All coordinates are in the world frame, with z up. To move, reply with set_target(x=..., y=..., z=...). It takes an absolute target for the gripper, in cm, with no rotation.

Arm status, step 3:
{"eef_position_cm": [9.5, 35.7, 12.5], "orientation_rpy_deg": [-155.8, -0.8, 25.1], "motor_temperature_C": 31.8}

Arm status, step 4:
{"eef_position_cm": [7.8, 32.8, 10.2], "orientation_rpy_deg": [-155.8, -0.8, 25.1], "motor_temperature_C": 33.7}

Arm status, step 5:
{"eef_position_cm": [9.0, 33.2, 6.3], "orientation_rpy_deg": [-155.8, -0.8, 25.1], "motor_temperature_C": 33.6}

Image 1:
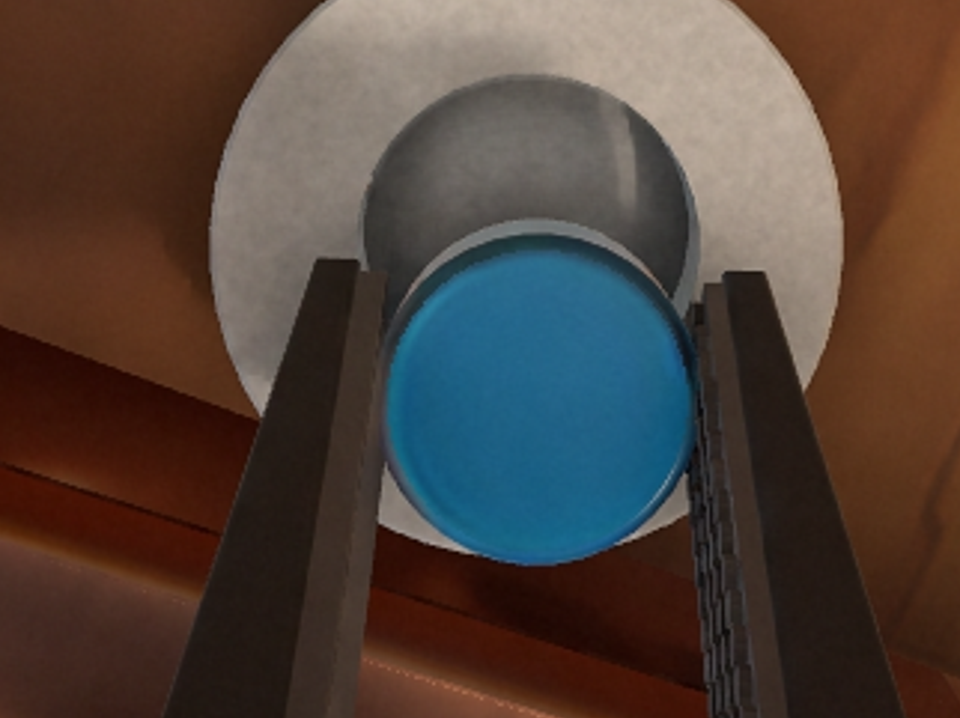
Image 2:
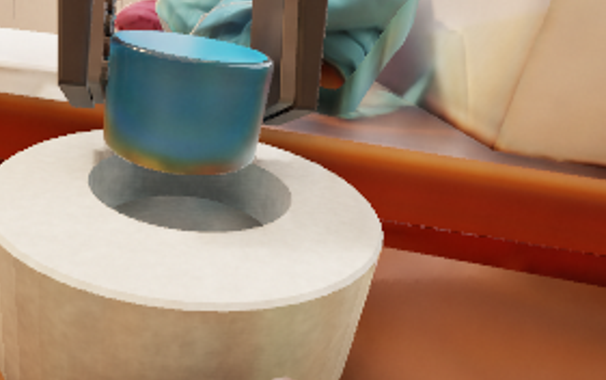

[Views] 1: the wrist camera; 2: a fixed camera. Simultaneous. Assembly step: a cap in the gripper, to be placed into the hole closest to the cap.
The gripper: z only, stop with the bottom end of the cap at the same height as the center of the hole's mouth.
set_target(x=9.0, y=33.2, z=6.0)
